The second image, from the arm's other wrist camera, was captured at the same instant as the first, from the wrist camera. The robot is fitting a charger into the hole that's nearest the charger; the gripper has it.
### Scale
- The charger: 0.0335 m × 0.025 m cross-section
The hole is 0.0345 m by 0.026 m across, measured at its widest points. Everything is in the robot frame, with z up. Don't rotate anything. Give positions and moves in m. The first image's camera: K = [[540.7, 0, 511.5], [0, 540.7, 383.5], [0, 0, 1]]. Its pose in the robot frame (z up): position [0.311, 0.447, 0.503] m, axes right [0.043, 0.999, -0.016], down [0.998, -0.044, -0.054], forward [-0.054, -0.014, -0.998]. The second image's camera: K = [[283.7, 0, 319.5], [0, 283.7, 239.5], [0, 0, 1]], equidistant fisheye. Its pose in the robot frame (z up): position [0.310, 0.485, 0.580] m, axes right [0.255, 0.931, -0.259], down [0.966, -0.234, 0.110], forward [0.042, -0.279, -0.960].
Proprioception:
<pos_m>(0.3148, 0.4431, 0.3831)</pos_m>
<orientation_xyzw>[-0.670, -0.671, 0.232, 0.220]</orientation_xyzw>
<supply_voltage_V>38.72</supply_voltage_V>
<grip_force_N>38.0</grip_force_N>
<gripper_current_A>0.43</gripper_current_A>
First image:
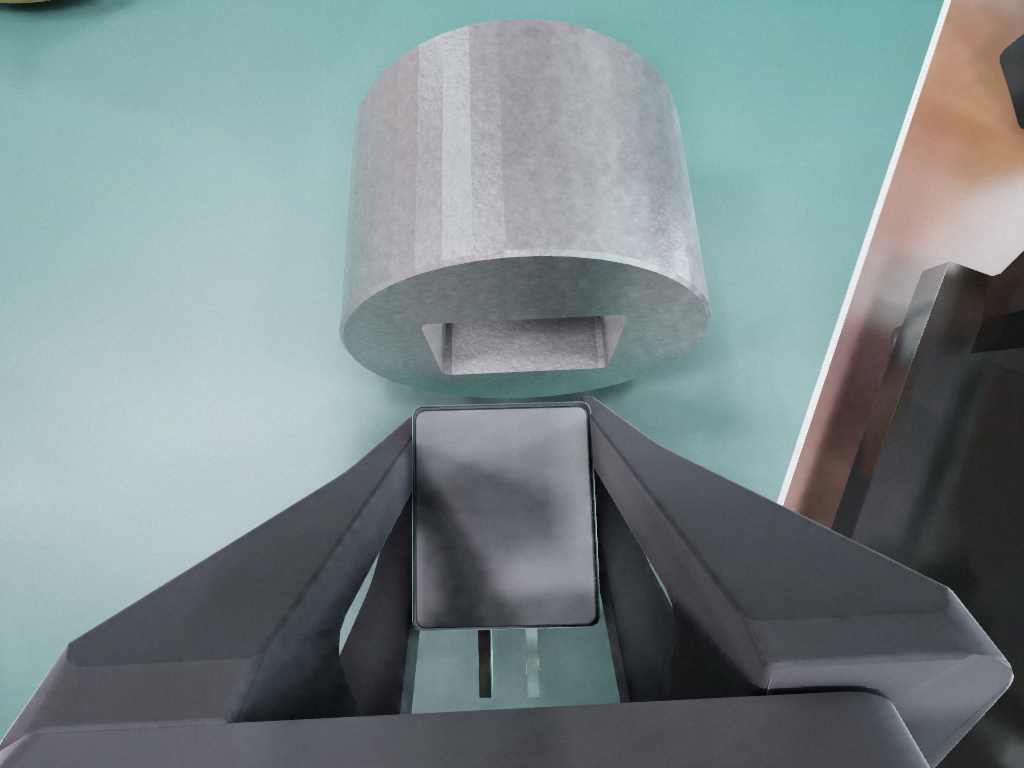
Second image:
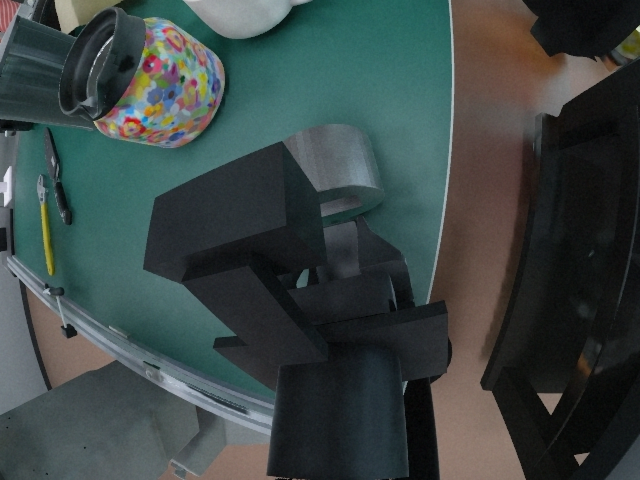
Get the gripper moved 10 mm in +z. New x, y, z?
(0.3148, 0.4431, 0.3931)

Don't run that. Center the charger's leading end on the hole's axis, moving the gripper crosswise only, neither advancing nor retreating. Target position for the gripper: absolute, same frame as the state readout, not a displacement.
(0.3113, 0.4480, 0.3962)

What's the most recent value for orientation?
[-0.670, -0.671, 0.232, 0.220]
